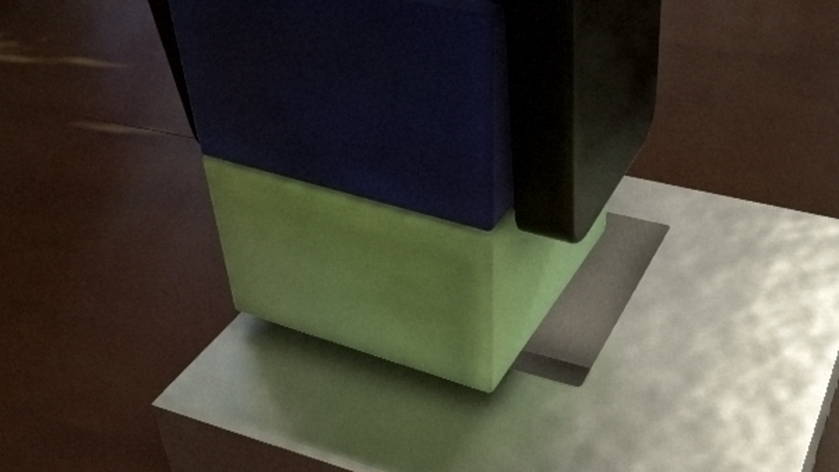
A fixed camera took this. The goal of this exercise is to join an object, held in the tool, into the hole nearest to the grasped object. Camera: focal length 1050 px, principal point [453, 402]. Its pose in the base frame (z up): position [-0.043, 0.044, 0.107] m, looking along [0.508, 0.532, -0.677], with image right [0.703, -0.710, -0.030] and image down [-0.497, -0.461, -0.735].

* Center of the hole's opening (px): [497, 267]
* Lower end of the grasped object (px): [426, 269]
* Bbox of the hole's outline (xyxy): [308, 174, 671, 388]
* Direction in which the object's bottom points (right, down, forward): [0.03, 0.72, 0.69]
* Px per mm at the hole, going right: 8.5
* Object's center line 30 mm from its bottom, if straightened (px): [412, 14]
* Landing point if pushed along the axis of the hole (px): [427, 281]

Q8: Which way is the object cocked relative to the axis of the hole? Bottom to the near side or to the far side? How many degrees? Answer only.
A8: Far side, 1.3°

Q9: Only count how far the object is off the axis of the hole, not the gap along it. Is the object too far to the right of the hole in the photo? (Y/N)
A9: N

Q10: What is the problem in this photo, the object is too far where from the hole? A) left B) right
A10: A

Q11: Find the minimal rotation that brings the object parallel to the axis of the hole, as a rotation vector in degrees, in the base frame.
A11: [-1, 1, 0]

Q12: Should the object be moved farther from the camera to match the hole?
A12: Yes

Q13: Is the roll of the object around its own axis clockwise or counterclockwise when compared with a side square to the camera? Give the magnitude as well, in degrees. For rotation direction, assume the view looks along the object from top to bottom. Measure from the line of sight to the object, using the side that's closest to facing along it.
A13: Clockwise, 30.0°

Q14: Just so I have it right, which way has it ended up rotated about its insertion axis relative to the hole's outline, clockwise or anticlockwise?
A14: Clockwise

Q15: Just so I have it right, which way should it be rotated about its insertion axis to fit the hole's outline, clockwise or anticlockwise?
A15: Anticlockwise

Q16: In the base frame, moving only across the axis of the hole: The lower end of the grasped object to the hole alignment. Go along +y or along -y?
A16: -y

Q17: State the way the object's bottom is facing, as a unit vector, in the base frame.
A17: [0.01, 0.02, -1.00]

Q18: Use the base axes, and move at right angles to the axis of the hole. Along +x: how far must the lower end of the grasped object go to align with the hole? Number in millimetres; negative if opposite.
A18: 7.6

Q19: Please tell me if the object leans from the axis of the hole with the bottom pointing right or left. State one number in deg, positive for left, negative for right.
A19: 0.2

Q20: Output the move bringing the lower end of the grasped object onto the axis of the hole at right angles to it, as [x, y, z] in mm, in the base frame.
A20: [7.6, -4.1, 0.0]
